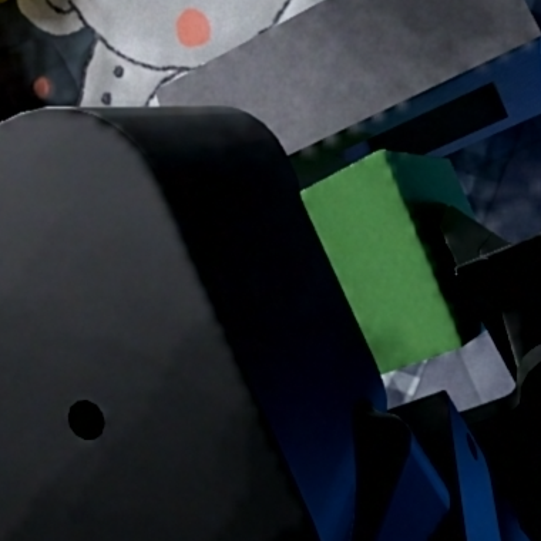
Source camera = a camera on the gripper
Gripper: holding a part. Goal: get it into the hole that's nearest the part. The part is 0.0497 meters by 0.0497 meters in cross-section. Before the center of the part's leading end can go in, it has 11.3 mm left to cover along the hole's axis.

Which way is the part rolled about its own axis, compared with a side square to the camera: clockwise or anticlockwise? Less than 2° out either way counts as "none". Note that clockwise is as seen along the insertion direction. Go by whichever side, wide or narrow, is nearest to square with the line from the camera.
Anticlockwise
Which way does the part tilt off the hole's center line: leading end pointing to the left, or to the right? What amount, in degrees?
Left, 0.6°
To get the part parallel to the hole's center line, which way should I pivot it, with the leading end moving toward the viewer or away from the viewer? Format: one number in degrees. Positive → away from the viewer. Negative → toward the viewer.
0.4
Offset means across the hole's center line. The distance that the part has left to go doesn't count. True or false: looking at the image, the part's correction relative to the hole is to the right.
True
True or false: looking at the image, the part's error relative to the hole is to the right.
False
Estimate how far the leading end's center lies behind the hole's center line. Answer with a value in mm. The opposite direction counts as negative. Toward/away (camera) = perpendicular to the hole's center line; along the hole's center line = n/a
-19.1
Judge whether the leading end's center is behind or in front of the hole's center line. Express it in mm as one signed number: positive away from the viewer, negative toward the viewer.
-19.1
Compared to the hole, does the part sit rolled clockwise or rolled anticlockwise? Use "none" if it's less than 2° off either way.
Anticlockwise
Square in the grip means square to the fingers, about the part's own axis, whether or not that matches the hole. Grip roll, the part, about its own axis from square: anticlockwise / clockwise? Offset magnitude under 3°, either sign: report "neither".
Anticlockwise
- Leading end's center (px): (349, 189)
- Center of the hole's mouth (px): (428, 134)
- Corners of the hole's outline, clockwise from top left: (333, 155), (494, 80), (508, 117), (380, 174)
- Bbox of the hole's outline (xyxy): [333, 80, 508, 174]
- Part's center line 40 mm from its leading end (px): (399, 320)
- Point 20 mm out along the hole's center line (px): (452, 190)
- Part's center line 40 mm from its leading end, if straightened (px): (398, 320)
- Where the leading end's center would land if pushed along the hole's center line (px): (336, 155)
